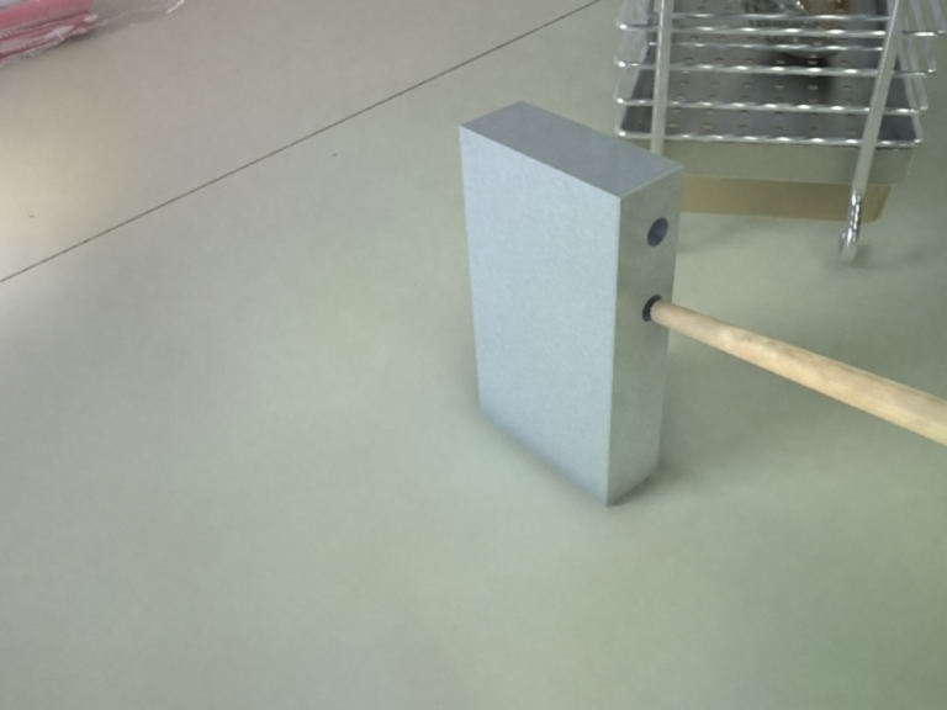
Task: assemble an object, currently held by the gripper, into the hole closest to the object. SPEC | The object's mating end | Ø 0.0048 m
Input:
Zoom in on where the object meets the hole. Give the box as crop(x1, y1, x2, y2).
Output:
crop(580, 250, 760, 430)
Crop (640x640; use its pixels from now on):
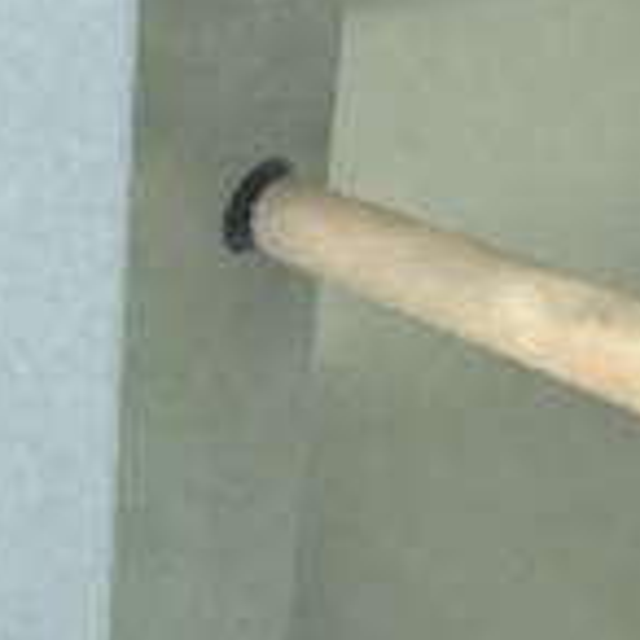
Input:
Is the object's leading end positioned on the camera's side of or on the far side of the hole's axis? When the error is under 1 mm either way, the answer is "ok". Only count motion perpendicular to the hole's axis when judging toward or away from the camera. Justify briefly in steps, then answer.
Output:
Leading end at [278, 213], hole at [257, 206]
Gap along the axis ≈ 2.6 mm
Pushed straight in, it lands at [240, 193]
Its miss has a component of 21.6 px towards the camera
Scale that way ≈ 9.91 px/mm
Offset = 21.6 / 9.91 = 2.2 mm
Answer: camera's side
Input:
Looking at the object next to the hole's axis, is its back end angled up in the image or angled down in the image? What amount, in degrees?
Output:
up, 6 degrees
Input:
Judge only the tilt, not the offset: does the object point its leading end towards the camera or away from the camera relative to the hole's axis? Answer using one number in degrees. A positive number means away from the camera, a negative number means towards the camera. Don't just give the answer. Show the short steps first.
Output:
If it were straight, the object would be seen about 59° from end-on
It's seen about 51° from end-on
Its back end leans 59 - 51 = 8° towards the camera, so its leading end points away from the camera
Answer: 8
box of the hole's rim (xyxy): [221, 157, 293, 254]
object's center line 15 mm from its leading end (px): [504, 301]
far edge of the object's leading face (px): [301, 225]
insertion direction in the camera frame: [-0.64, -0.45, 0.63]
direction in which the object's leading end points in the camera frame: [-0.58, -0.32, 0.75]
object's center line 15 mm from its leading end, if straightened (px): [512, 340]
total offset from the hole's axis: 2.2 mm
